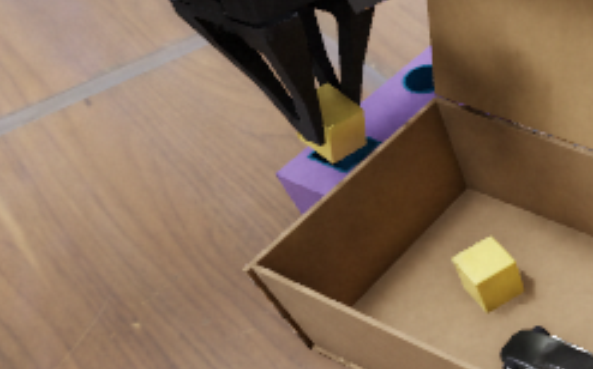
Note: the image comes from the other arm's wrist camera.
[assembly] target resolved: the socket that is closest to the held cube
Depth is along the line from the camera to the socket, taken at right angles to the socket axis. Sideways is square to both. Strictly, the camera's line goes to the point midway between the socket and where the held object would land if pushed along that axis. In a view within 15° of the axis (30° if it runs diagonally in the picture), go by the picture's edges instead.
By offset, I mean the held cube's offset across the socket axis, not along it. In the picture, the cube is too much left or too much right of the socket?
Too much left
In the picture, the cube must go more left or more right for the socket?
More right
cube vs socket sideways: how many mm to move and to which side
4 mm, right
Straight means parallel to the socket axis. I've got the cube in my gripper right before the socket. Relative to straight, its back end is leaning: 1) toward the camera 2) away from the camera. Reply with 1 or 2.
1
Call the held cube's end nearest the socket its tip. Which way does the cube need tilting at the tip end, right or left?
Right
